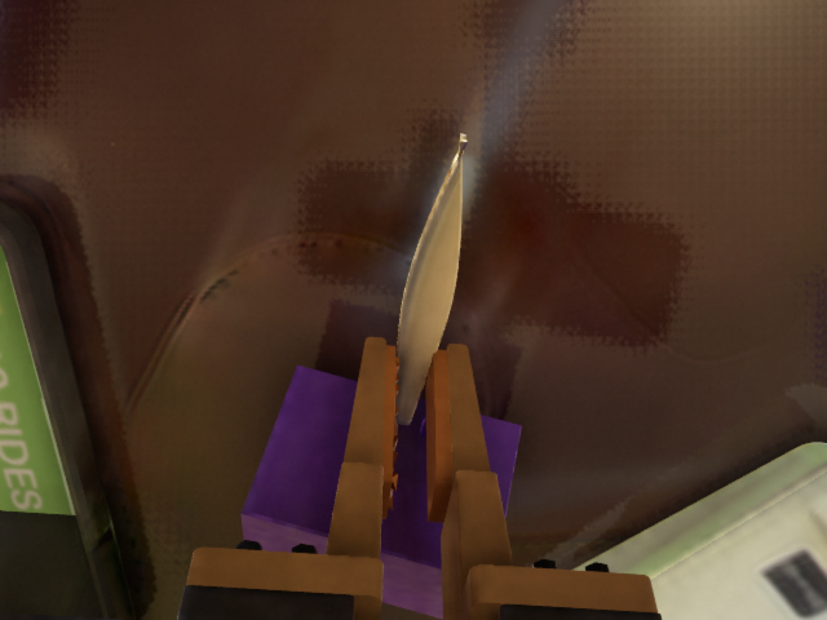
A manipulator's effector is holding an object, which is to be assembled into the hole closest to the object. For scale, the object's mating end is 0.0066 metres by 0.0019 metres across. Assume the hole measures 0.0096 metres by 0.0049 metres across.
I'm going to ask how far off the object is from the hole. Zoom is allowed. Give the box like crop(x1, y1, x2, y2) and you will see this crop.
crop(290, 280, 510, 500)
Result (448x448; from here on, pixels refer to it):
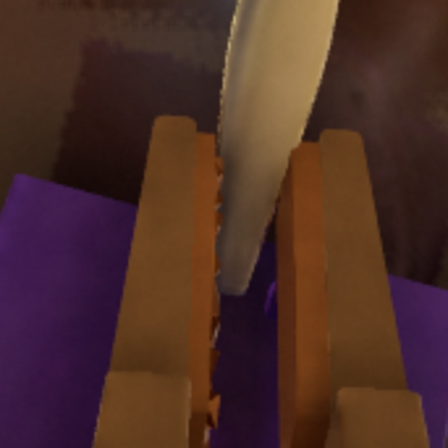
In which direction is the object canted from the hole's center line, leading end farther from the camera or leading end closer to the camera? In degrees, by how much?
closer, 18°
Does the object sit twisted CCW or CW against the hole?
It sits twisted 9° CCW.
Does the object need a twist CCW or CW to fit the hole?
It needs a 9° twist CW.
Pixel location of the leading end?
(224, 288)
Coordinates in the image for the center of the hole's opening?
(308, 308)
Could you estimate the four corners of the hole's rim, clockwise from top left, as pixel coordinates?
(271, 278), (354, 301), (346, 339), (261, 316)
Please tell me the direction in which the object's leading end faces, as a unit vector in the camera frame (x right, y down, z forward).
[-0.17, 0.80, 0.58]
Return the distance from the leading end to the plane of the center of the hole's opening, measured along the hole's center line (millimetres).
3.1 mm
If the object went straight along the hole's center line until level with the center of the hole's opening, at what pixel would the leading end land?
(221, 301)
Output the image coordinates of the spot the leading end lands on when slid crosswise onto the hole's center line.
(313, 295)
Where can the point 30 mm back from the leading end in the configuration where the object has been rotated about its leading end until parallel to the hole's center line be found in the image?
(261, 139)
